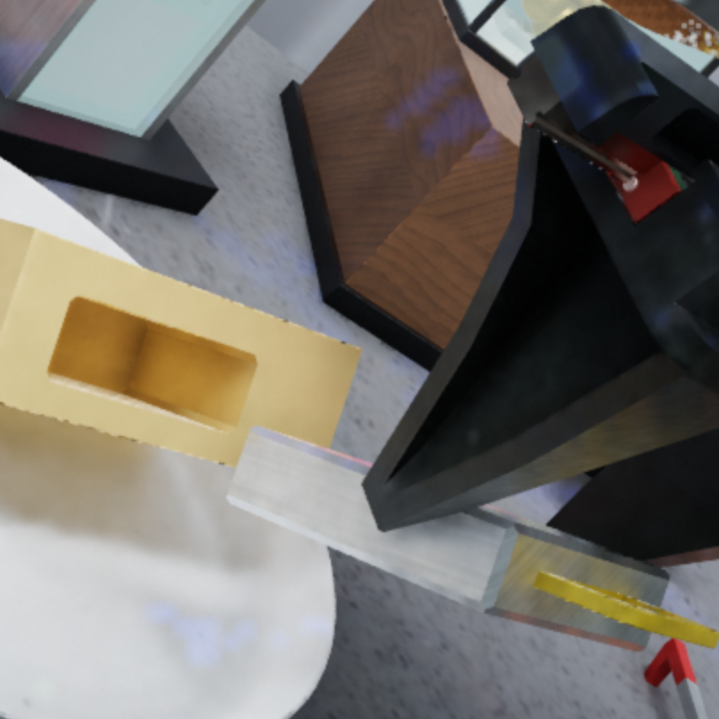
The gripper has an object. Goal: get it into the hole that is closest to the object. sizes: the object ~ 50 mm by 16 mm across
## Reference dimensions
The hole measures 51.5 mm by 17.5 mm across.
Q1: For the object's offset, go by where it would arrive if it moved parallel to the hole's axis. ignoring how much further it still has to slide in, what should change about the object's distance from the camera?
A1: make it closer
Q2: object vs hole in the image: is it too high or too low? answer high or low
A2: low
